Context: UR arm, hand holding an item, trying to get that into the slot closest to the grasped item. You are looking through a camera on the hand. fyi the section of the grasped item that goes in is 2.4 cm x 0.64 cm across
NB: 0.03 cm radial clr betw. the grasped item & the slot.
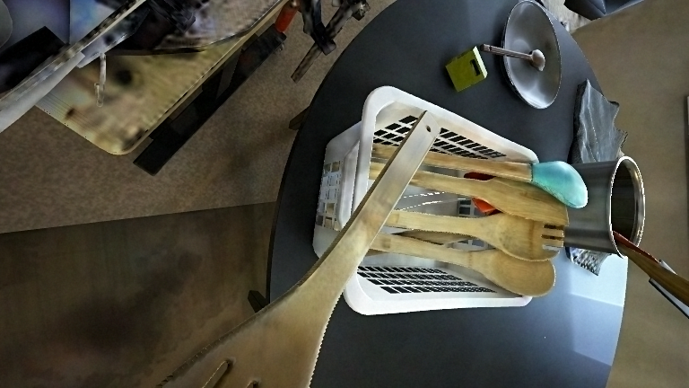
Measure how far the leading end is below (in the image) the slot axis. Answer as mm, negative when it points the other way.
-2

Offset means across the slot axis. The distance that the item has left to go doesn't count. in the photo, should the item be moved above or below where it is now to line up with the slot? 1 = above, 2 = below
2

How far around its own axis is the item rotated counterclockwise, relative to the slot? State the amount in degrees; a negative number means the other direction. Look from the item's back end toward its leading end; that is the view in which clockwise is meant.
8

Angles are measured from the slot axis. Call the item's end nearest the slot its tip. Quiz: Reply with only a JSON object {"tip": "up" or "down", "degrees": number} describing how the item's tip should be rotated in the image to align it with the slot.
{"tip": "down", "degrees": 4}

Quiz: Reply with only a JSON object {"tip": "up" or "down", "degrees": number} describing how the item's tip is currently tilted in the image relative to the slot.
{"tip": "up", "degrees": 4}

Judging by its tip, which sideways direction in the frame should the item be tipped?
Left

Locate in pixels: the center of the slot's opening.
[475, 67]

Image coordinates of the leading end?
[432, 121]

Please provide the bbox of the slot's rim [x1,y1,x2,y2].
[469, 58, 480, 76]

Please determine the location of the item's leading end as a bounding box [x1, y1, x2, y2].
[423, 110, 440, 131]

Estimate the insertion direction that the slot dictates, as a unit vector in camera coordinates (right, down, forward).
[0.46, -0.55, 0.70]

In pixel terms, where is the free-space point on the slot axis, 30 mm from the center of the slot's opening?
[472, 72]

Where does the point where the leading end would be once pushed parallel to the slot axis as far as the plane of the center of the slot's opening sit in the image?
[467, 65]

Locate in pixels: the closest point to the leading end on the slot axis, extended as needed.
[443, 125]
